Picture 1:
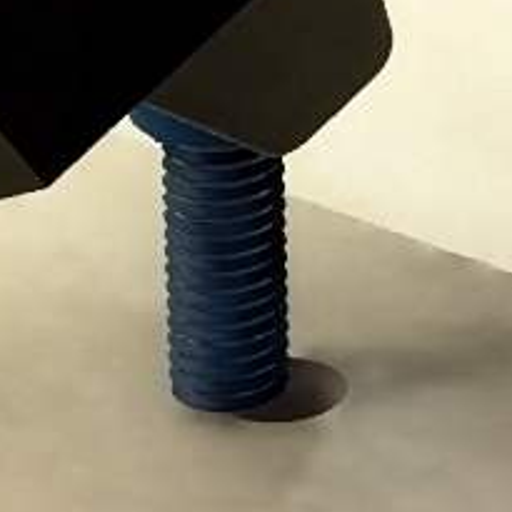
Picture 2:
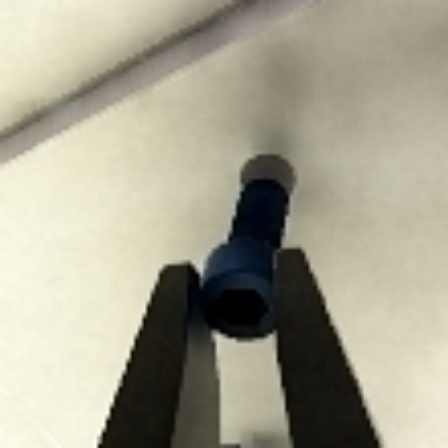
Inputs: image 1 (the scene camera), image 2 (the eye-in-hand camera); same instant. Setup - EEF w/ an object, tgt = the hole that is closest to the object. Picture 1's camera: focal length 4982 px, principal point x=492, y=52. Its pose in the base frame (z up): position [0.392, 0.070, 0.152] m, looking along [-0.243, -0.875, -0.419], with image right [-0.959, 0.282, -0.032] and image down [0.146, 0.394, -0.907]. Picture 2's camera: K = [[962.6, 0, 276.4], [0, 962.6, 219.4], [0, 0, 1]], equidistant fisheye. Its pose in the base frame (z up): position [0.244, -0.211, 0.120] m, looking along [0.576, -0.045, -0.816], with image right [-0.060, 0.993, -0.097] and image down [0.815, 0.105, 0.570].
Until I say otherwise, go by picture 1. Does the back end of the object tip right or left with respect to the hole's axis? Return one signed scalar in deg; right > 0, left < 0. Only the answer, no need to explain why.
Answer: 2
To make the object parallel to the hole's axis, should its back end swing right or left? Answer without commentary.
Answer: Left
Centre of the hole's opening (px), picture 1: x=280, y=388
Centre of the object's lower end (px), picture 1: x=229, y=384
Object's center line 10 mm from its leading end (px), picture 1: x=225, y=251
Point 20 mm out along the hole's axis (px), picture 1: x=265, y=121
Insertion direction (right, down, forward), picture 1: [0.03, 0.91, 0.42]
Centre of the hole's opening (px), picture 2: x=268, y=178
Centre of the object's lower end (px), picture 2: x=264, y=198
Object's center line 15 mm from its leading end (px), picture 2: x=252, y=251
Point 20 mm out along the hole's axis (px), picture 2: x=253, y=253
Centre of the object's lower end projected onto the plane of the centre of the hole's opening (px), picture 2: x=264, y=196
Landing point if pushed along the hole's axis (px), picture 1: x=230, y=393
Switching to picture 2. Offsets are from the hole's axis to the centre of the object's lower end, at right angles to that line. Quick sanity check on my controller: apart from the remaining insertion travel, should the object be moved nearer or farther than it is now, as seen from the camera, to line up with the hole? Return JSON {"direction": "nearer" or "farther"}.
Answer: {"direction": "nearer"}
